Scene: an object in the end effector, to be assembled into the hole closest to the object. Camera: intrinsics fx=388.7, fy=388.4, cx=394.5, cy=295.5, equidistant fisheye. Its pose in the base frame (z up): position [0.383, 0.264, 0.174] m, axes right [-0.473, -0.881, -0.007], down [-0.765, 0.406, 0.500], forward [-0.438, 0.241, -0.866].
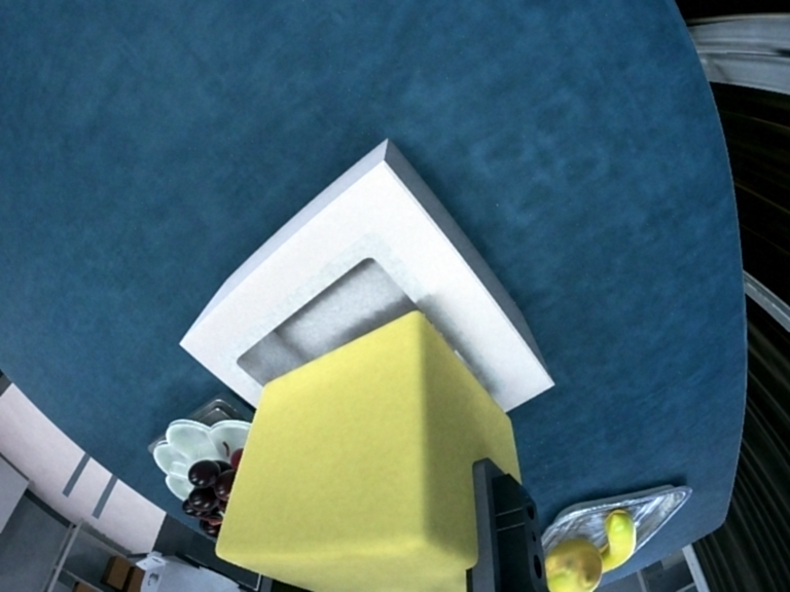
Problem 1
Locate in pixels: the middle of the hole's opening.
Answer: [359, 377]
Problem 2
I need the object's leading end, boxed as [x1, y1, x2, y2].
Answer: [263, 305, 510, 462]
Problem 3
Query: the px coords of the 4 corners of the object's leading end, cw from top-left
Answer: [263, 382], [418, 305], [510, 417], [373, 462]
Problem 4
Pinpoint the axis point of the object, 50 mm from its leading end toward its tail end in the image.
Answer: [382, 528]
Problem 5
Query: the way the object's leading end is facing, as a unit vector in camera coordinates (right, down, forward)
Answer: [0.04, -0.61, 0.79]
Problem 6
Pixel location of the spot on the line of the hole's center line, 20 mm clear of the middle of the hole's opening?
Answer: [354, 413]
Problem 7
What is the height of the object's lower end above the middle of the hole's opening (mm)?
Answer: 10 mm
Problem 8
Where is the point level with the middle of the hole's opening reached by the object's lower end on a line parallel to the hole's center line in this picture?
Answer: [390, 385]
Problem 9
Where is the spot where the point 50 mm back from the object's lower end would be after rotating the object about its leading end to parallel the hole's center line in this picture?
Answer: [387, 521]
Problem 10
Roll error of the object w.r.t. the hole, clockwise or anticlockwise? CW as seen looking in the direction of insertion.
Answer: clockwise
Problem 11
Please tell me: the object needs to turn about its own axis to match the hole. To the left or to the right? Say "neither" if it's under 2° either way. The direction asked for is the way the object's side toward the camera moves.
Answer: left
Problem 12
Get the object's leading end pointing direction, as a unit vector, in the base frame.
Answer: [0.10, -0.09, -0.99]
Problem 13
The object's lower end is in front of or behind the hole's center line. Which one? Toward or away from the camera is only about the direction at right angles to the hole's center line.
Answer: behind
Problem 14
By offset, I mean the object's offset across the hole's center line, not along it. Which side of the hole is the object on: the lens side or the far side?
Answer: the far side
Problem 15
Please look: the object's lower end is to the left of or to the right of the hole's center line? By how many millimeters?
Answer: right, 13 mm
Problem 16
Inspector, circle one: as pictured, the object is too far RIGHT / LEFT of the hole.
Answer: Right
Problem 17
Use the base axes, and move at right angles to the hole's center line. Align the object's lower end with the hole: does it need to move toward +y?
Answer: yes
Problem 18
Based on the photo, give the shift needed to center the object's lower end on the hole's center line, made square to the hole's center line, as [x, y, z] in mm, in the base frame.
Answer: [9.9, 9.0, 0.0]
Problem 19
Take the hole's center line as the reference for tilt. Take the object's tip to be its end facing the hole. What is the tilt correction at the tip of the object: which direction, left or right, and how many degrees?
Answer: Left, 2°
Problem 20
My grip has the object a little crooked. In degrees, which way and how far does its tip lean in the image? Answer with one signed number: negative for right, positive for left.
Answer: -2°
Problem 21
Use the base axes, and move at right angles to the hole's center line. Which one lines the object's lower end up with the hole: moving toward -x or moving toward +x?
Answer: +x
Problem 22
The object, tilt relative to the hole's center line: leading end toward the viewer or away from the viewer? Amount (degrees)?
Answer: toward, 8°
